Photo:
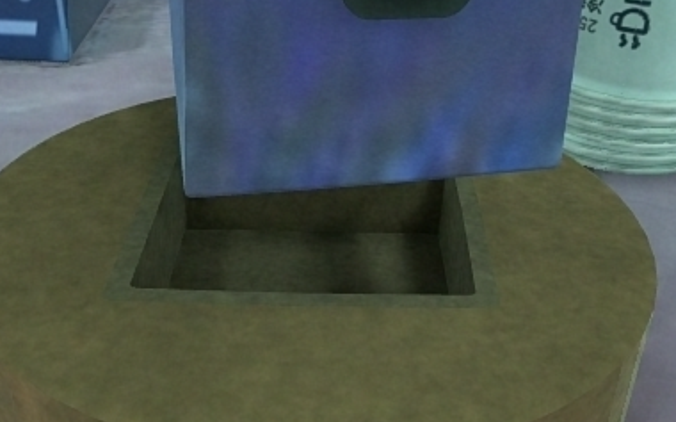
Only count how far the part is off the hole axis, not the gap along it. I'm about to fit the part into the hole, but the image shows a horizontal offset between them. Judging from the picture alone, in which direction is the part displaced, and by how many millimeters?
Right, 7 mm.
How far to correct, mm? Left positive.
7 mm
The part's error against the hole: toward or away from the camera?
Toward
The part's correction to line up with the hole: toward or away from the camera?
Away
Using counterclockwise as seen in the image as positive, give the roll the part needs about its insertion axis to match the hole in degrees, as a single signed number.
-11
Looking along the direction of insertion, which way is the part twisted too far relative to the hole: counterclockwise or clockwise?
counterclockwise
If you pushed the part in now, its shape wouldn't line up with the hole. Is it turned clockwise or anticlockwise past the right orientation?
It's turned anticlockwise past it.
